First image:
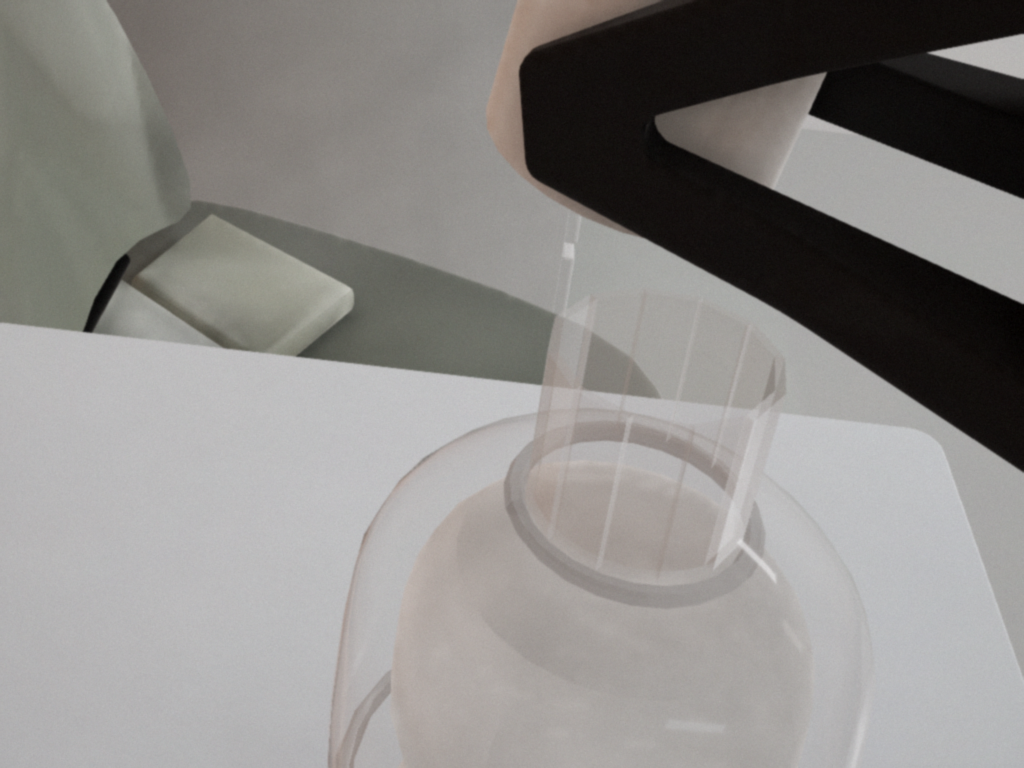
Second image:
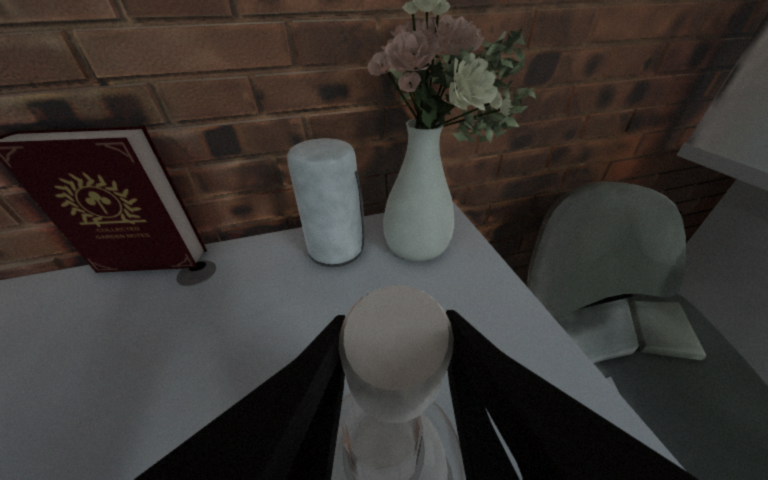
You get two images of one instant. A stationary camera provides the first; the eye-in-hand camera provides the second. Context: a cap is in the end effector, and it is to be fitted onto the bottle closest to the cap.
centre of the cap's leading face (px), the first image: [625, 155]
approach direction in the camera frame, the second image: [0.02, 0.78, 0.63]
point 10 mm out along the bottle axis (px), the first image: [682, 291]
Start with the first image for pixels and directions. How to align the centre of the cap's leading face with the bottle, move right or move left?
right
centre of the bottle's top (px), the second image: [382, 424]
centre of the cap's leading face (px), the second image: [395, 366]
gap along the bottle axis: 24.0 mm
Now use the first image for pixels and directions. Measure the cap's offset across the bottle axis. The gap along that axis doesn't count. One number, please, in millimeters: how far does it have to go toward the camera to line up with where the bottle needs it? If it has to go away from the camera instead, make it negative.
+6.8 mm
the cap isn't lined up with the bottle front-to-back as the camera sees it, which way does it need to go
forward, toward the camera
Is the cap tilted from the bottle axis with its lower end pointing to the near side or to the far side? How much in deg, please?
1 deg to the far side
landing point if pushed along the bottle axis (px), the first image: [596, 311]
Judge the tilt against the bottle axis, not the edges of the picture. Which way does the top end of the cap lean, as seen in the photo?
Right
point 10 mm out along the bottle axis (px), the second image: [381, 414]
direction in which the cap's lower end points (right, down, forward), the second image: [0.02, 0.66, 0.75]
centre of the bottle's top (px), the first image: [668, 354]
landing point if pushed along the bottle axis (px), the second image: [395, 395]
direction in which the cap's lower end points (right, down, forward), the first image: [-0.28, 0.74, 0.62]
